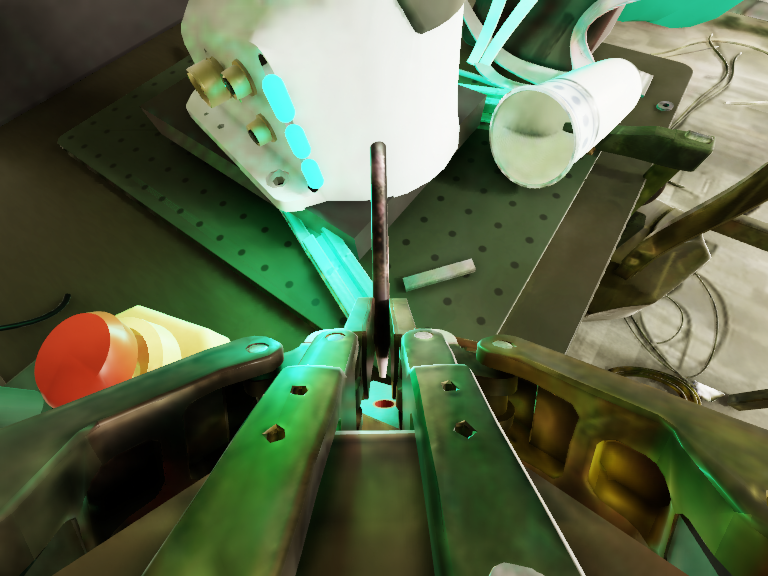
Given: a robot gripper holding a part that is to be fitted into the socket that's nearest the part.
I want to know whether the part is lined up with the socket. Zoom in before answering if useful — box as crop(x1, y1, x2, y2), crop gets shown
crop(350, 290, 470, 410)
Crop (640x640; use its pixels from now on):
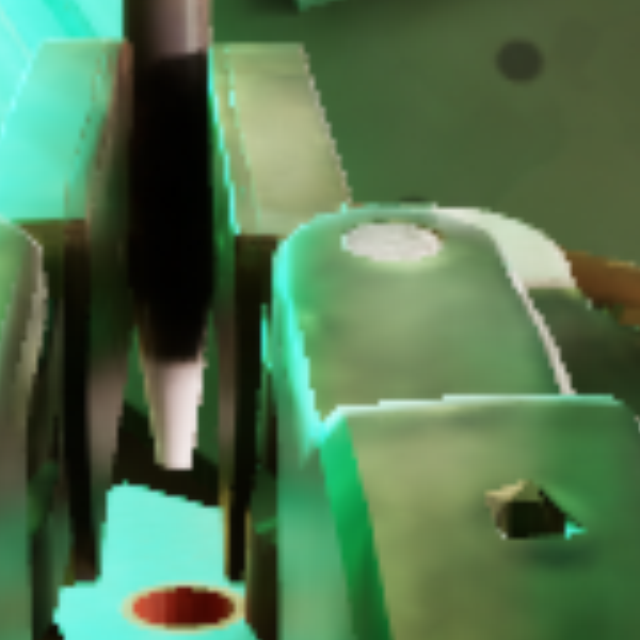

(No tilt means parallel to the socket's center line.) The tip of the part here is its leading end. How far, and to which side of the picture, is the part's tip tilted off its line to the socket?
3° to the left

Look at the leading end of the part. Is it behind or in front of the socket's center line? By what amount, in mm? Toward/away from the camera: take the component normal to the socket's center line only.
0.2 mm in front

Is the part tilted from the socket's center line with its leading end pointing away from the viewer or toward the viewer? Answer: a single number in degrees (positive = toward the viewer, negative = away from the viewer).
+1
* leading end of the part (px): (174, 466)
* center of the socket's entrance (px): (183, 607)
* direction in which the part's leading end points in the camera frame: [0.02, 1.00, -0.01]
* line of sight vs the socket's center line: 69 deg
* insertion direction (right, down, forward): [0.08, 1.00, 0.01]
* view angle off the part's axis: 74 deg
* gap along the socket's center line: 10.8 mm
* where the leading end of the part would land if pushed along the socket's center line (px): (185, 608)
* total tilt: 3 deg
